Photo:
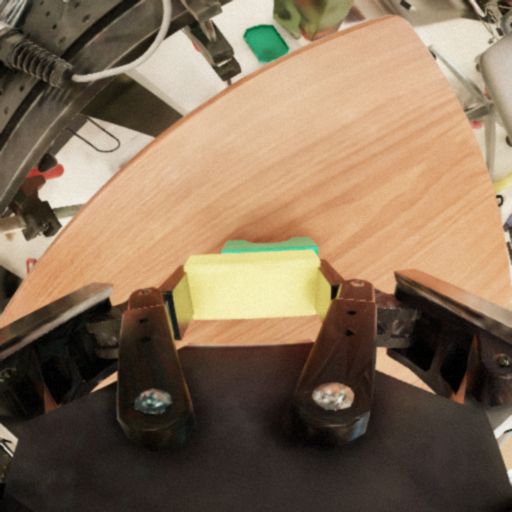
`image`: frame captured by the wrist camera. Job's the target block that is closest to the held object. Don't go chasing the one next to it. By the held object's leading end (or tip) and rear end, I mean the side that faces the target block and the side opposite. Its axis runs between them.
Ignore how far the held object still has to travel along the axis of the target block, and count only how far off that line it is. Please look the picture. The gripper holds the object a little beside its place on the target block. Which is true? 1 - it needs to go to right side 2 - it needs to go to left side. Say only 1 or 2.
1
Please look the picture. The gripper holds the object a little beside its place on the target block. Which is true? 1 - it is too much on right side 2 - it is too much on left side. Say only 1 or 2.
2
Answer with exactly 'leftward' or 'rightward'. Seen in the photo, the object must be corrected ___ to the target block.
rightward
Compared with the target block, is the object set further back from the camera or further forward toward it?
Further forward
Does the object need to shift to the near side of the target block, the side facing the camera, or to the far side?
far
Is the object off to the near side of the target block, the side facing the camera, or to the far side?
near
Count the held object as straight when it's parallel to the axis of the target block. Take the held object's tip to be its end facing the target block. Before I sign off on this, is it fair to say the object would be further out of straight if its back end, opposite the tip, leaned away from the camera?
Yes
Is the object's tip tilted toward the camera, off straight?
Yes.
